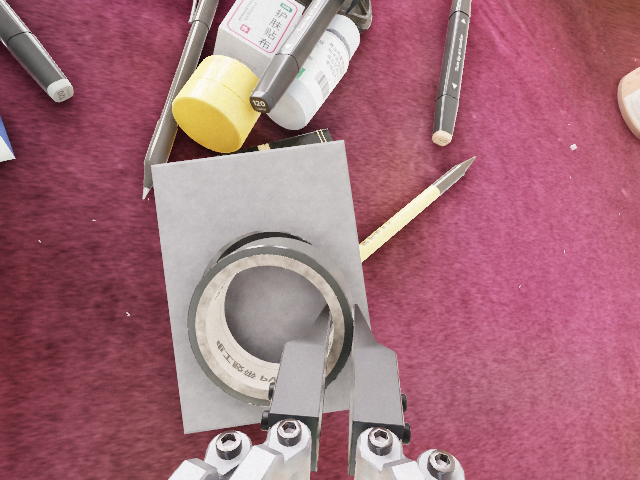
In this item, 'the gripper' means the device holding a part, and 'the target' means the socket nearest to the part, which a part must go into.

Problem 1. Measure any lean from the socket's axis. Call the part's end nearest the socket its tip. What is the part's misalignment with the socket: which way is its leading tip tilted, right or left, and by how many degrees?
Right, 5 degrees

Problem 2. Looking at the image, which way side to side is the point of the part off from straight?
Right

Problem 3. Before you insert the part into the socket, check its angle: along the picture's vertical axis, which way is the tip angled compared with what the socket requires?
Up

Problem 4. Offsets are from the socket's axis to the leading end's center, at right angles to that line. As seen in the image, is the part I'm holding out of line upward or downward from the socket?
downward

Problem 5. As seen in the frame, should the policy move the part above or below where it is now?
Above

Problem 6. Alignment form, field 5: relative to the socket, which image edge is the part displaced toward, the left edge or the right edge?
Right edge

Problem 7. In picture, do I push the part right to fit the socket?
No
